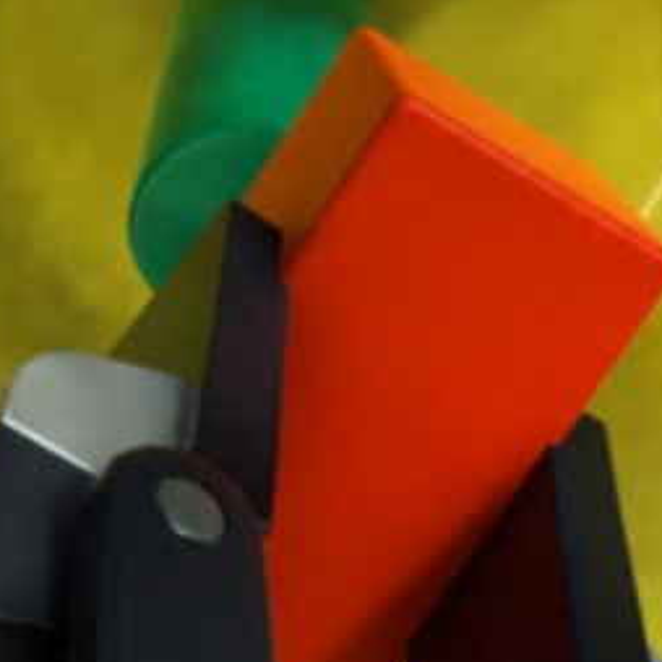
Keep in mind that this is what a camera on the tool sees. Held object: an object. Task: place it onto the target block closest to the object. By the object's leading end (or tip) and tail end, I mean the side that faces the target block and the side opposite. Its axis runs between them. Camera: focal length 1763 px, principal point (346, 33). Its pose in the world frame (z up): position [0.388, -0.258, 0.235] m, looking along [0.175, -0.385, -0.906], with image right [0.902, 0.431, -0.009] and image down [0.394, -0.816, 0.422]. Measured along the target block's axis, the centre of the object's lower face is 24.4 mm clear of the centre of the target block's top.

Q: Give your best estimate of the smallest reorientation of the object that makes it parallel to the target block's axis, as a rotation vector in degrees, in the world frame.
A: [15, -2, 0]
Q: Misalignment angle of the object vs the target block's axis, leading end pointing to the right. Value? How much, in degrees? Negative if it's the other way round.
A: -7
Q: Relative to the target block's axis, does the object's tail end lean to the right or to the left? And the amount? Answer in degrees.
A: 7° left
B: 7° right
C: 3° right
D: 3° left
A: B
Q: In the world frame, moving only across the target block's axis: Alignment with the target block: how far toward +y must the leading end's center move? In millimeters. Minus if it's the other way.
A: -5.5
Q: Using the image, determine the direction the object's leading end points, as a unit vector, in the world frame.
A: [-0.03, -0.25, -0.97]
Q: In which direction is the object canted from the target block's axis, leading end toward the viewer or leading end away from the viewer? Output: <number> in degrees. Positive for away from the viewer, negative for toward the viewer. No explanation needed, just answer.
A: 13
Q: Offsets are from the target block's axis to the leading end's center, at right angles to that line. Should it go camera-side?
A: No.
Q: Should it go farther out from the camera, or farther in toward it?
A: Farther out from the camera, 3.2 mm.
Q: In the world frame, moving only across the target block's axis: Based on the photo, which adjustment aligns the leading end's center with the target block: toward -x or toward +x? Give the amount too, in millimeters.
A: 5.7 mm -x
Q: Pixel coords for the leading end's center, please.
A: (313, 343)
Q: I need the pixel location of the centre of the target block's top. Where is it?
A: (252, 235)
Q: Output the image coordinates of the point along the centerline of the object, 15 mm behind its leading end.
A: (331, 406)
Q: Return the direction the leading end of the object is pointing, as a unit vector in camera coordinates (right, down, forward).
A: [-0.12, -0.21, 0.97]
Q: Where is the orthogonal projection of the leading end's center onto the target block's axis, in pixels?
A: (238, 364)
